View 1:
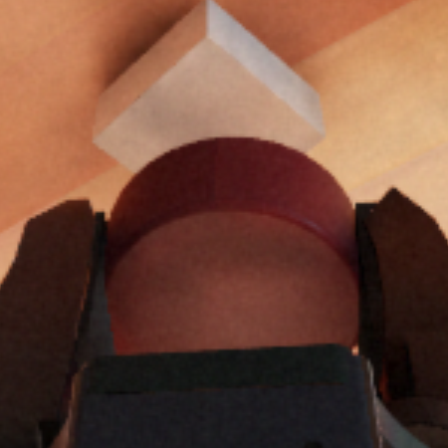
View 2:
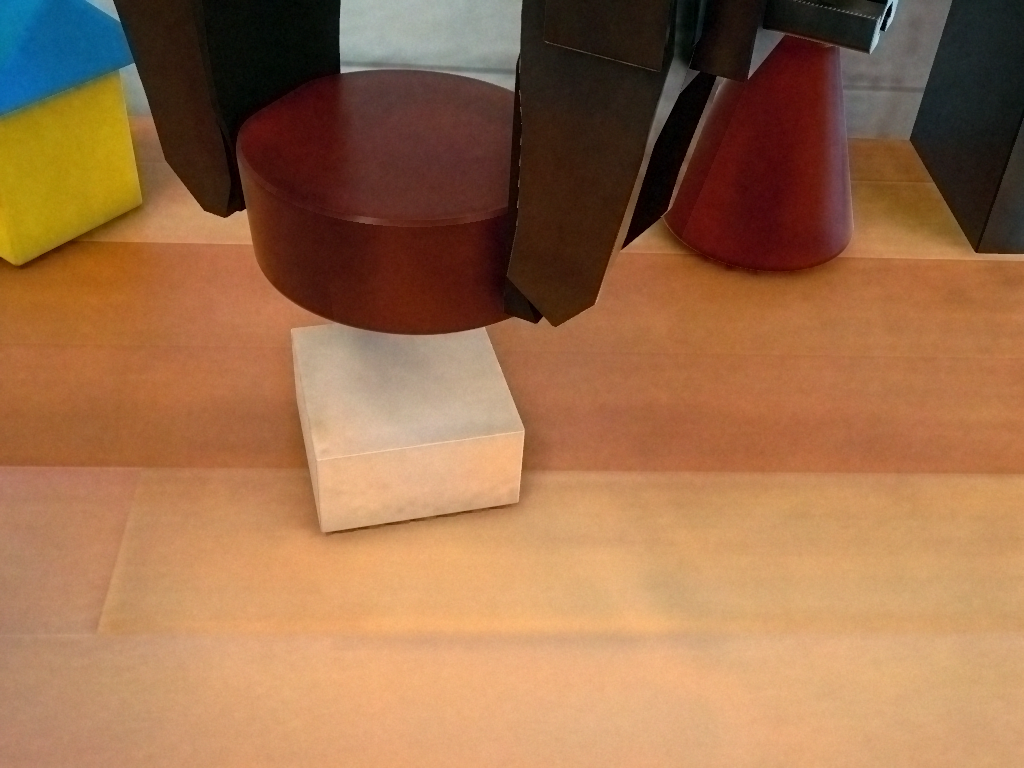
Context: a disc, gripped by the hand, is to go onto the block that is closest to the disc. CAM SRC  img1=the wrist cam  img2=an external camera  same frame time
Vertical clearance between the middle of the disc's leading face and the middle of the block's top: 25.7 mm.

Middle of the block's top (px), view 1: (208, 139)
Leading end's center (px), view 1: (232, 243)
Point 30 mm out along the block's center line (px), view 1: (209, 246)
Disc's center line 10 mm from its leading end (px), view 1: (233, 282)
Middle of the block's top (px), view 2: (403, 376)
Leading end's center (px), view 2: (413, 247)
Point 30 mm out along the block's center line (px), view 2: (401, 200)
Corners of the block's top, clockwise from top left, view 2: (288, 327), (478, 305), (527, 430), (314, 460)
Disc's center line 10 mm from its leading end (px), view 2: (414, 178)
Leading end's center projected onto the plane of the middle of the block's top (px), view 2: (413, 396)
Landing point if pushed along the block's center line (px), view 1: (230, 152)
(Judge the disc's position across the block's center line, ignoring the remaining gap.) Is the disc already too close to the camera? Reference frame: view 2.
Yes
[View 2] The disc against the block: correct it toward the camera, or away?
away
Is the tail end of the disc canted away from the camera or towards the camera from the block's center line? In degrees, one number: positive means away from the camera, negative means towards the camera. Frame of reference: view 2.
+2.3
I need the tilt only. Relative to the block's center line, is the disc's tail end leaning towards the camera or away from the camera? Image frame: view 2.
Away
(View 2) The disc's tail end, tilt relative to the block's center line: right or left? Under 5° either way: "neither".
neither
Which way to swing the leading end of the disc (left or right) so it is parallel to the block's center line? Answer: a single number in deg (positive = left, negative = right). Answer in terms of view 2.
-0.7
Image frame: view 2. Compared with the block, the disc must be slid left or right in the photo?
Left
